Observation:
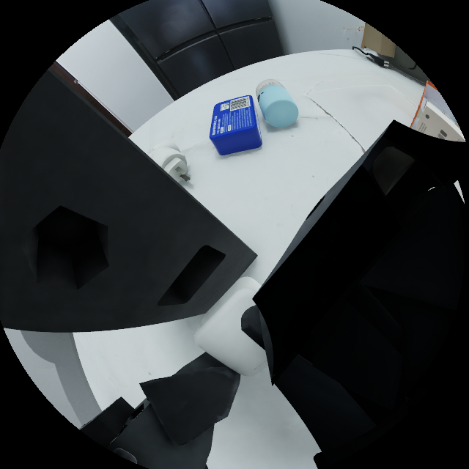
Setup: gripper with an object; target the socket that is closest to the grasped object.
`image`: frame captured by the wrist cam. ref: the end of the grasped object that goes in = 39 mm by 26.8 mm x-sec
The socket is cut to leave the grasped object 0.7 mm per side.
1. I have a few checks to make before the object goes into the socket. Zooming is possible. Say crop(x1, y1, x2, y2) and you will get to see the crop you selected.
crop(130, 210, 270, 350)
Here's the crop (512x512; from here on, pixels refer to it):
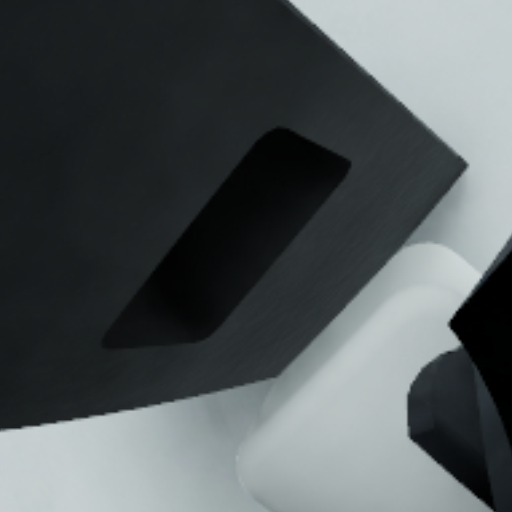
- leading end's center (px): [324, 343]
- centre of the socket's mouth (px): [232, 252]
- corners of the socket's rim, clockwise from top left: [272, 120], [357, 163], [207, 341], [92, 350]
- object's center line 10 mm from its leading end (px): [380, 389]
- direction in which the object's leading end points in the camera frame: [-0.75, -0.66, 0.06]
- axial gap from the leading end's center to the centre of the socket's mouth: 18 mm
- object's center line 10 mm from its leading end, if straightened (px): [376, 396]
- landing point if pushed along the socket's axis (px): [237, 251]
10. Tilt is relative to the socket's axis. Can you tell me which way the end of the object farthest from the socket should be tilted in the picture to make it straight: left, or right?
Left
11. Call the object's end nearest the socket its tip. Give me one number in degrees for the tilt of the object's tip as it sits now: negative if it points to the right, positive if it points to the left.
+6.0°
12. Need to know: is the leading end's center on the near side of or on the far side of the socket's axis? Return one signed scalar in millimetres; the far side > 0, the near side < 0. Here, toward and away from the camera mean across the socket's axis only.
1
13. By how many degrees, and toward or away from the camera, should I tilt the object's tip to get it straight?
20.9 degrees, away from the camera.
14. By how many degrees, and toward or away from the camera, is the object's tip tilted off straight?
20.9 degrees, toward the camera.
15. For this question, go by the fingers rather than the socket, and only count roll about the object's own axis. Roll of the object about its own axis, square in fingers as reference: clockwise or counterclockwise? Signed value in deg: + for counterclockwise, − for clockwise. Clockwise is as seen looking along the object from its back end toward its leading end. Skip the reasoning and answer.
-0.3
